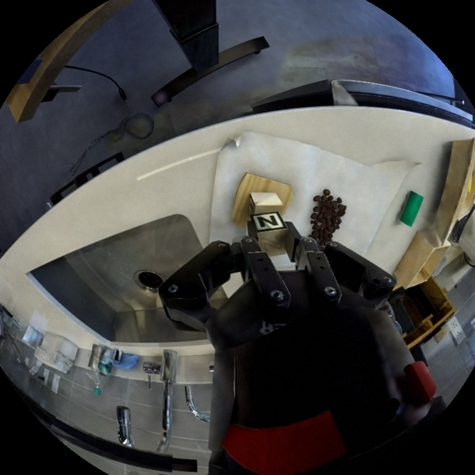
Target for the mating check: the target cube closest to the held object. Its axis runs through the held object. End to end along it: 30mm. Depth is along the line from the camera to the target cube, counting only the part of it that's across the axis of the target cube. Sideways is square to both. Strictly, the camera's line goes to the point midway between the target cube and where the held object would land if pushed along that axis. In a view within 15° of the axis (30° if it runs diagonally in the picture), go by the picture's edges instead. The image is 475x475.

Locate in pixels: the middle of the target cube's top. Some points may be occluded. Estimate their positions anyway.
(267, 217)
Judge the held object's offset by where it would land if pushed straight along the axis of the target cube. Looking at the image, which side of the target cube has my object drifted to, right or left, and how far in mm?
Left, 6.1 mm
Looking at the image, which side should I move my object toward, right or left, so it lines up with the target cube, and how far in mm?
Right, 6.1 mm
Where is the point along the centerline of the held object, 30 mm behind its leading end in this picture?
(271, 244)
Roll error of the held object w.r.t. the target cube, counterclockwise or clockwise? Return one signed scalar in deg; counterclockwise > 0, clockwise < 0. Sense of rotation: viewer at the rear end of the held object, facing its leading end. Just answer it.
8
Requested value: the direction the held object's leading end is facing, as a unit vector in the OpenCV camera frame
[-0.09, -0.61, 0.79]
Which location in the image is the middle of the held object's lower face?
(264, 225)
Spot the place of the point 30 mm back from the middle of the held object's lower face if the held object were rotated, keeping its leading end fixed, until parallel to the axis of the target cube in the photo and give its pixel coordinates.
(271, 244)
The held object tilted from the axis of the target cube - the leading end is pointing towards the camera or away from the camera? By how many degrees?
0°
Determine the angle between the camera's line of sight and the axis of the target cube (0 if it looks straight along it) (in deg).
34°
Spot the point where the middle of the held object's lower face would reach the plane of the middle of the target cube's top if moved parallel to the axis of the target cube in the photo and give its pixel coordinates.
(263, 223)
